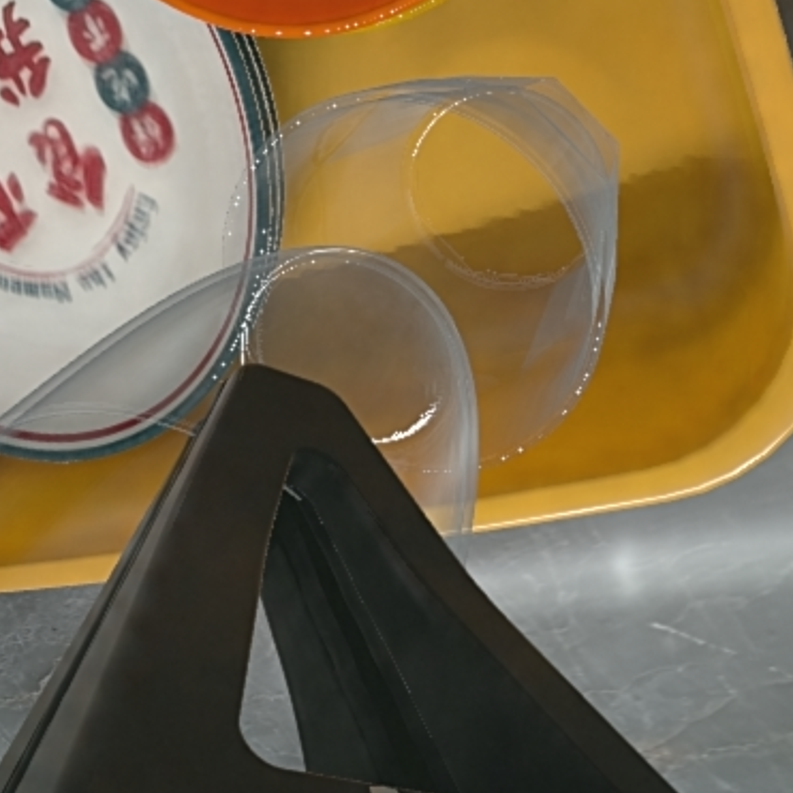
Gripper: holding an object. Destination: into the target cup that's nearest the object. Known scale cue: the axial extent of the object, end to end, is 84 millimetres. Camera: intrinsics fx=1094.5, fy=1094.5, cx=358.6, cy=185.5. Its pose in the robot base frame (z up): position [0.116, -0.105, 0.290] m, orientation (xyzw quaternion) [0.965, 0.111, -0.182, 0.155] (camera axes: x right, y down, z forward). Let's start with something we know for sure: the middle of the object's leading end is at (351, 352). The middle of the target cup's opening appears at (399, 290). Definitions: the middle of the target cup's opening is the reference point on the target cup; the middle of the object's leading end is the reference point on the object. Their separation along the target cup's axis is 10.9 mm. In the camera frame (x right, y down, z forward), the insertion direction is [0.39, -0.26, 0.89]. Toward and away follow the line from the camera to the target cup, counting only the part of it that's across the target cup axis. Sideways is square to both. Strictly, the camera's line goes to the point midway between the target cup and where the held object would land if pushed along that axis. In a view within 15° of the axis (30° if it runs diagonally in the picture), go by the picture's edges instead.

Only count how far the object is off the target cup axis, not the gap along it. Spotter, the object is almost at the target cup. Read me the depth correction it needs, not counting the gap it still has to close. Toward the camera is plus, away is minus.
+12 mm
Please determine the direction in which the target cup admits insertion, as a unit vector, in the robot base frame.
[0.00, 0.00, -1.00]
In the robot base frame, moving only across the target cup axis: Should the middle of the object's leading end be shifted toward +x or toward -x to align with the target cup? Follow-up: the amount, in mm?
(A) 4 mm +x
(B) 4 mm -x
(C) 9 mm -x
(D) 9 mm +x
A
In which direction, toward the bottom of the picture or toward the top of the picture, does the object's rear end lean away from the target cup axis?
down
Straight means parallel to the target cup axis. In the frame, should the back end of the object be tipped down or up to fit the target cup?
up
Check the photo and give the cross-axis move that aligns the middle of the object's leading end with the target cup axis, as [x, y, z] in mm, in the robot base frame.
[4.2, 11.2, 0.0]
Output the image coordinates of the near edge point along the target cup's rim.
(529, 161)
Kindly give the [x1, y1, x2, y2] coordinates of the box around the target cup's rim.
[231, 100, 592, 464]
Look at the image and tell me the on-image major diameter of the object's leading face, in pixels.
235 px
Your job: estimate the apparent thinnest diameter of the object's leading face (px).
195 px
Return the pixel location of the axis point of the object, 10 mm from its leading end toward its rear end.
(335, 377)
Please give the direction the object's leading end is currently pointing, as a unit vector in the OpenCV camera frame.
[0.31, -0.34, 0.89]
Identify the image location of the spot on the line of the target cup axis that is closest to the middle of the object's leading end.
(379, 309)
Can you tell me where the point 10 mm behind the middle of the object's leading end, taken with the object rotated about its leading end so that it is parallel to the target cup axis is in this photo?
(331, 372)
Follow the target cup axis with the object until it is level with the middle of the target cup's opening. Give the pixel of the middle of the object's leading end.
(371, 332)
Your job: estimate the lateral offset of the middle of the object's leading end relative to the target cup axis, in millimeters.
12 mm
